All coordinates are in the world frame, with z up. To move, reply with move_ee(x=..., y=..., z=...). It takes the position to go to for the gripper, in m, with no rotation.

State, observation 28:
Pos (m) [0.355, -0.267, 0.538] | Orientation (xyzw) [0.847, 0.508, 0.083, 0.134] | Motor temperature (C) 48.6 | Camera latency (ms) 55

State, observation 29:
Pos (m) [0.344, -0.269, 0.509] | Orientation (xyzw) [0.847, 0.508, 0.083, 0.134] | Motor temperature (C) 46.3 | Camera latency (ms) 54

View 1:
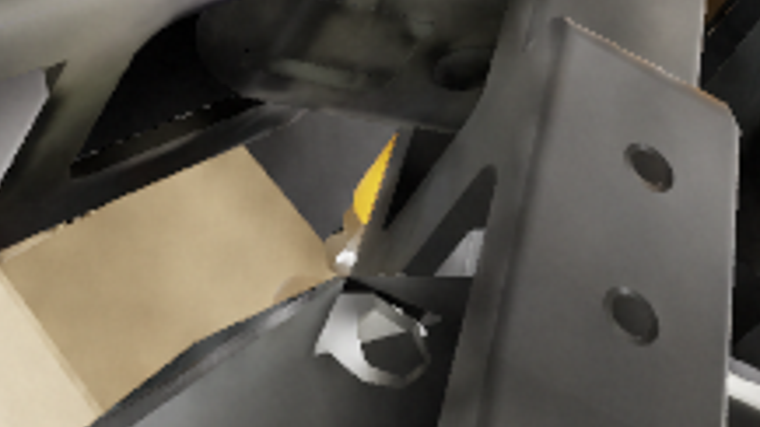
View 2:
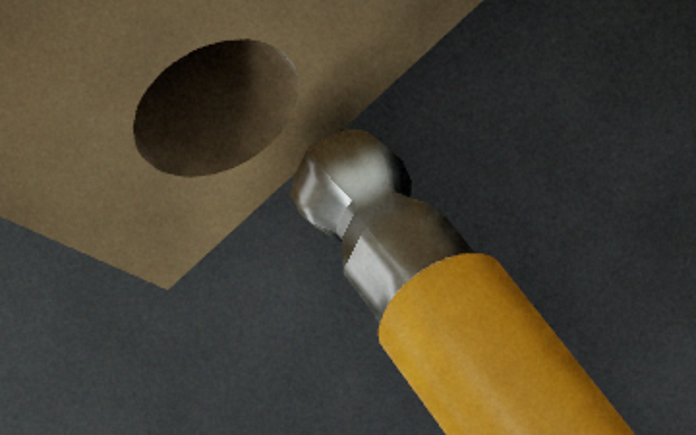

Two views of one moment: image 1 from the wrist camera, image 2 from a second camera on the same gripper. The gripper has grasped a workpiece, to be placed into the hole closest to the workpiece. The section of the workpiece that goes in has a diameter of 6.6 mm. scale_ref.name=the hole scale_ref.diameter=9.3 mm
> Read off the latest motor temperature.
46.3 C
